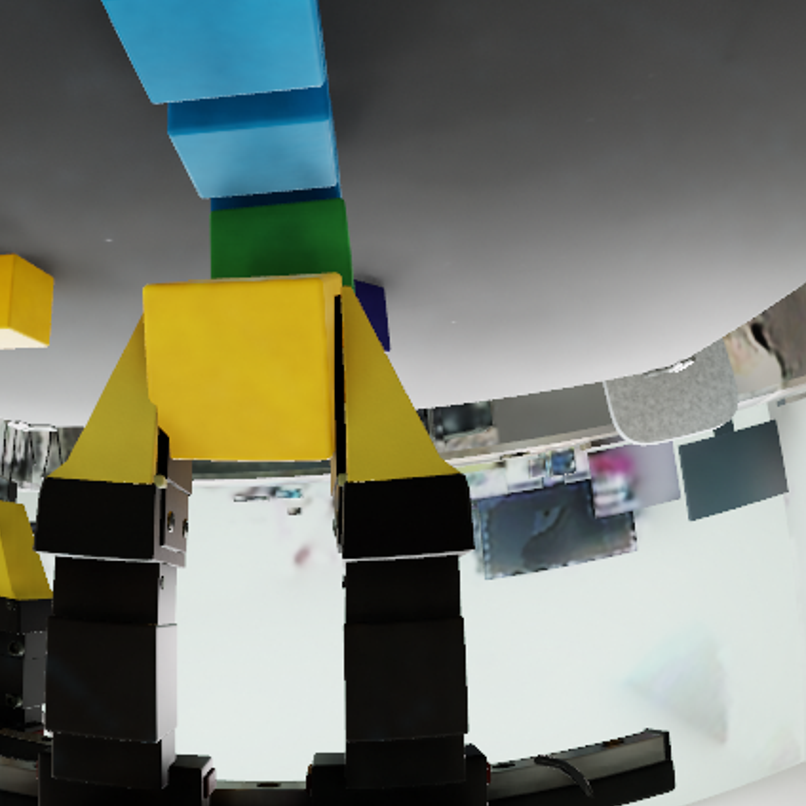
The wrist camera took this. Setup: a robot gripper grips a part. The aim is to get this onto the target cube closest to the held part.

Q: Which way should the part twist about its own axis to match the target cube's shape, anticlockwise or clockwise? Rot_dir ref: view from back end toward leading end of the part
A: Clockwise
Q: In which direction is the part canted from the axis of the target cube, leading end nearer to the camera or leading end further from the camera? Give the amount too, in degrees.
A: 20° nearer
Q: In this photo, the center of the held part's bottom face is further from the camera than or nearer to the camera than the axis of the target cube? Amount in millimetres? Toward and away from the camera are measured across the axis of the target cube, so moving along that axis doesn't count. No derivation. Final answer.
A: 3.1 mm nearer
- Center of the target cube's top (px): [258, 163]
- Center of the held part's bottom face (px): [249, 278]
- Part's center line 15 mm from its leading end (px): [253, 361]
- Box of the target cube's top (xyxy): [164, 116, 339, 200]
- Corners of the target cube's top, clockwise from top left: [164, 133], [331, 116], [339, 187], [199, 200]
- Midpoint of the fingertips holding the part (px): [253, 315]
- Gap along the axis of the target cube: 24.8 mm
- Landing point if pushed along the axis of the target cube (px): [245, 156]
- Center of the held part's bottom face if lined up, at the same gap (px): [263, 283]
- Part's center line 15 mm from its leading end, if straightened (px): [252, 360]
